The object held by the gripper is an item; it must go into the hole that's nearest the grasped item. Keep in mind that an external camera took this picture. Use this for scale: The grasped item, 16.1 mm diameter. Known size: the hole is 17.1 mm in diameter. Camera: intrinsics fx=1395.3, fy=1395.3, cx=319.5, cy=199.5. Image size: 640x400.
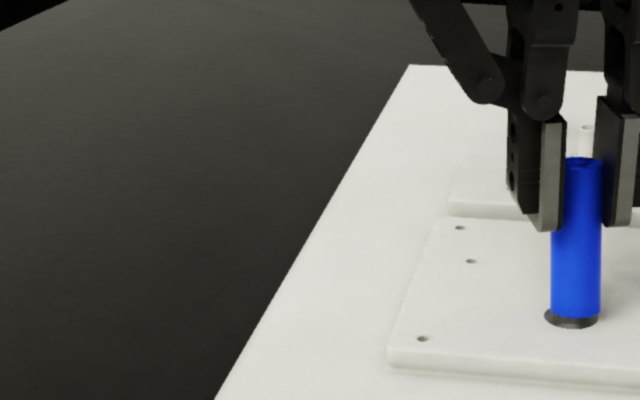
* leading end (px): [575, 310]
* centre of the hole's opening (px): [571, 316]
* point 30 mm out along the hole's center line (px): [575, 230]
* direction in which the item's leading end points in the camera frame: [0.04, 0.97, 0.25]
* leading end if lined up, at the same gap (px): [571, 312]
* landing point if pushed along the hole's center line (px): [575, 314]

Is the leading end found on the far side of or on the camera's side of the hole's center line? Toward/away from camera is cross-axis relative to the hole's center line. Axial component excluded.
far side

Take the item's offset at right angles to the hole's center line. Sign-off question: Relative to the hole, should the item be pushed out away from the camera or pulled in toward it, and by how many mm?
In toward the camera, 1 mm

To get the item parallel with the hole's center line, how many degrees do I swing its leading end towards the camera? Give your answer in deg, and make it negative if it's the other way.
-7

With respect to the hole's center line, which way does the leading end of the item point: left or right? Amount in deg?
2° right

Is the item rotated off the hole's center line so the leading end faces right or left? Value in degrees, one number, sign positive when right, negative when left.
2
